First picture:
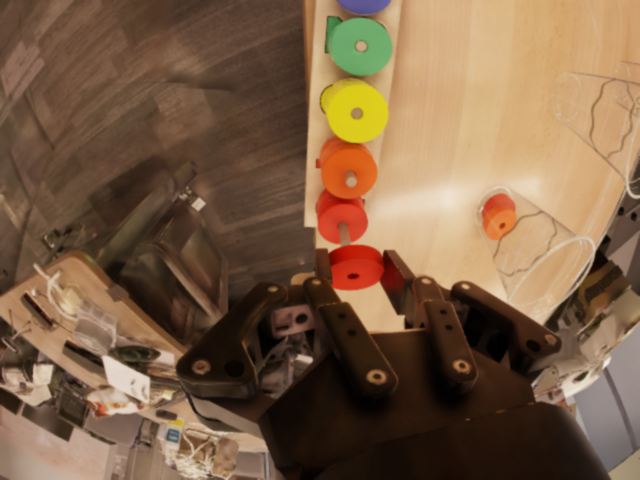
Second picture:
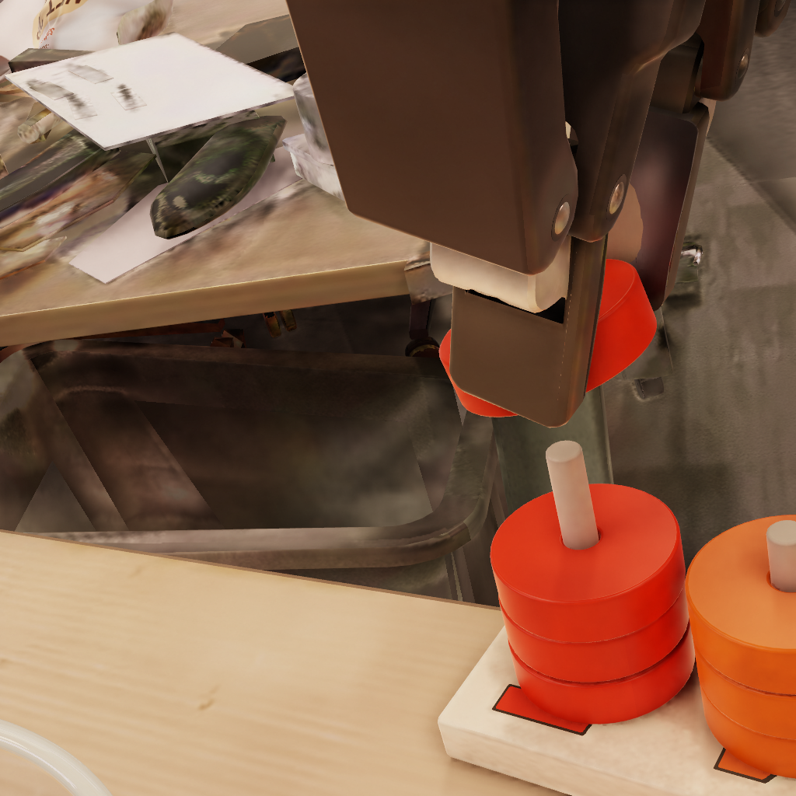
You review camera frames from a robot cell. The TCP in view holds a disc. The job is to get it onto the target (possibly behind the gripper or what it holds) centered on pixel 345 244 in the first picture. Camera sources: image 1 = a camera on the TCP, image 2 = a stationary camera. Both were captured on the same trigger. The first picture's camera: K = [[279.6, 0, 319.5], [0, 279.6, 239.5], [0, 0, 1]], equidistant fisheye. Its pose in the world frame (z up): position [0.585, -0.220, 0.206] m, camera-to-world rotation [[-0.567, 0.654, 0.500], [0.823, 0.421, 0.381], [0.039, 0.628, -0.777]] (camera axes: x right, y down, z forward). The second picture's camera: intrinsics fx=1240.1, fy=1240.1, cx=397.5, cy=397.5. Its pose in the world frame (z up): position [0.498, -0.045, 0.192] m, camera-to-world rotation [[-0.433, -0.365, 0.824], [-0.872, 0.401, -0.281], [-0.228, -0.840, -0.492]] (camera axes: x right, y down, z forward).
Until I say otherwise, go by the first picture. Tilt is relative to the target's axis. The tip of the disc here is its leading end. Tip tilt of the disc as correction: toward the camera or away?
As correction, the tip should be tilted 13.4° away from the camera.
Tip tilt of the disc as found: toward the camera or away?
As found, the tip is tilted 13.4° toward the camera.
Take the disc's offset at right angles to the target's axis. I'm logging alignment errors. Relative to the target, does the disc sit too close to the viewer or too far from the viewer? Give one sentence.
It sits too close to the viewer.
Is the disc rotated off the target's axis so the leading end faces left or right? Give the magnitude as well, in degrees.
Right, 3.1°
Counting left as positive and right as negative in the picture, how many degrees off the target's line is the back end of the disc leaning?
3.1°
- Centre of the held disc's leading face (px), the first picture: x=352, y=262
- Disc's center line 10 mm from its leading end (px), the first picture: x=354, y=276
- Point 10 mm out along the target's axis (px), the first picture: x=347, y=254
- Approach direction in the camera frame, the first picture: [-0.04, -0.63, 0.78]
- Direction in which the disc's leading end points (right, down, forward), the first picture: [-0.03, -0.79, 0.61]
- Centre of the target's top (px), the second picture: x=563, y=449
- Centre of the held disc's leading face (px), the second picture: x=557, y=360
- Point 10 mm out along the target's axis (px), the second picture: x=554, y=404
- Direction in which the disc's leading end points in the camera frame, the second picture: [0.42, 0.84, 0.35]
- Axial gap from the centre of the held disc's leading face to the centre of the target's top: 20.6 mm
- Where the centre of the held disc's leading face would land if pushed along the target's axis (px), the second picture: x=575, y=456
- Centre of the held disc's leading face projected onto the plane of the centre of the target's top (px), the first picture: x=348, y=240
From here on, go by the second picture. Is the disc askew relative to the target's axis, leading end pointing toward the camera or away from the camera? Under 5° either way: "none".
Toward
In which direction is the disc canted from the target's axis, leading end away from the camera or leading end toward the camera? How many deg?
Toward, 6.9°
